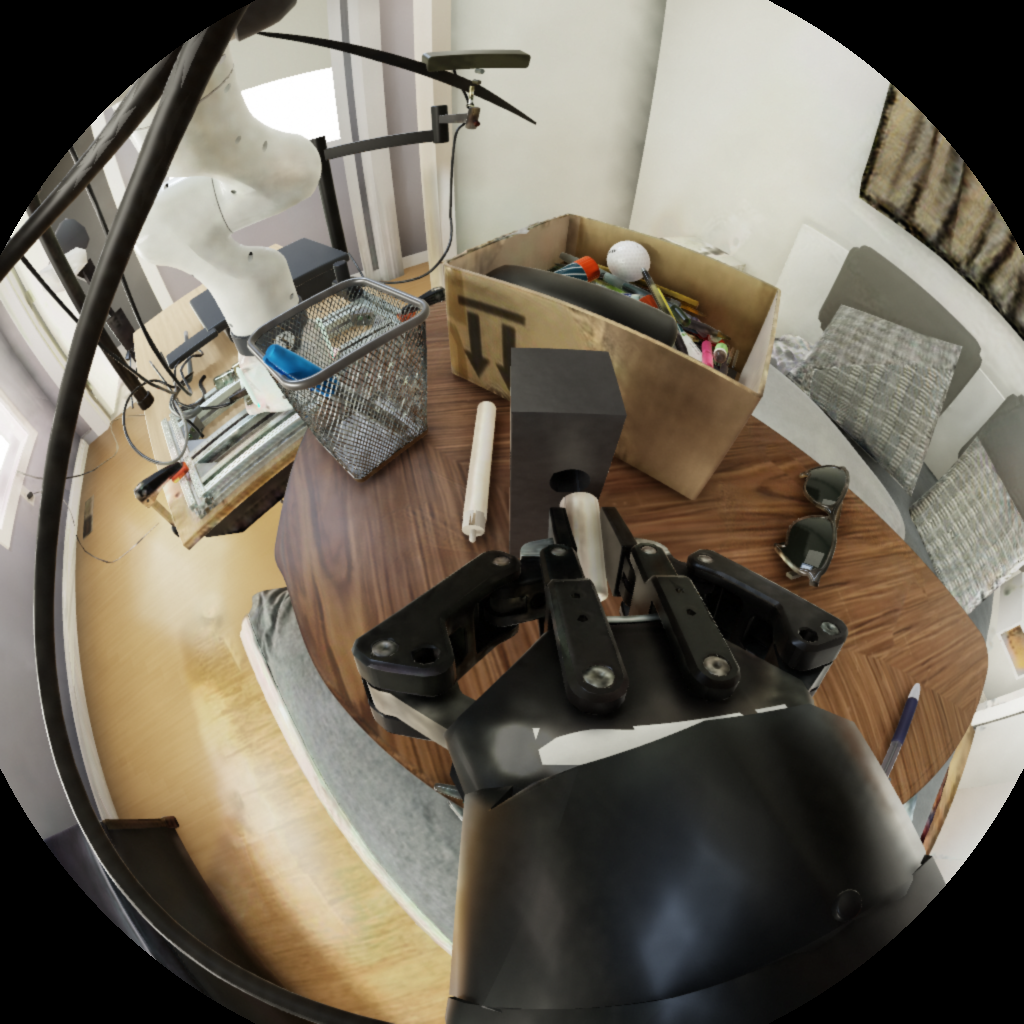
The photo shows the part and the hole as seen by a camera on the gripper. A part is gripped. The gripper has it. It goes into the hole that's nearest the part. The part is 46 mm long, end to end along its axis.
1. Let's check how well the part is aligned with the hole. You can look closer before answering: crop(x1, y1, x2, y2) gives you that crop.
crop(450, 430, 640, 620)
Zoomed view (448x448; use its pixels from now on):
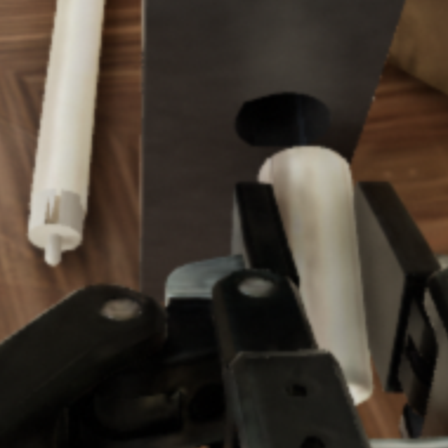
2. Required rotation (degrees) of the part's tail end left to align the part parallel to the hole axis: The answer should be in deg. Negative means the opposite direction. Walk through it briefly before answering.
Leading end at (302, 167)
30 mm back along its center line: (315, 313)
If it were straight, that would be at (316, 311)
The difference has a component of 1.3 px left
At about 5.69 px/mm, that's 1.3 / 5.69 = 0.2 mm
Its tail end leans asin(0.2 / 30) = 0° that way
So: 0
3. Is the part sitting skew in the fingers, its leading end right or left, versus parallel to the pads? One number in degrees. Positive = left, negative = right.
1
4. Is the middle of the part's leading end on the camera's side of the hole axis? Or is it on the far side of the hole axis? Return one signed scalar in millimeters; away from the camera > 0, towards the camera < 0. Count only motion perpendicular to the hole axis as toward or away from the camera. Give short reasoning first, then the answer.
Leading end at (302, 167), hole at (281, 121)
Gap along the axis ≈ 7.1 mm
Pushed straight in, it lands at (298, 137)
Its miss has a component of 17.6 px away from the camera
Scale that way ≈ 3.0 px/mm
Offset = 17.6 / 3.0 = 5.9 mm
So: 5.9
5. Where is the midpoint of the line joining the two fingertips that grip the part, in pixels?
(309, 235)
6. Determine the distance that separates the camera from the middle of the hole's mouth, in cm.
17.7 cm
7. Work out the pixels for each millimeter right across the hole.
5.3
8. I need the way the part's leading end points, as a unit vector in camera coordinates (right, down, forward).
[0.00, -0.86, 0.51]
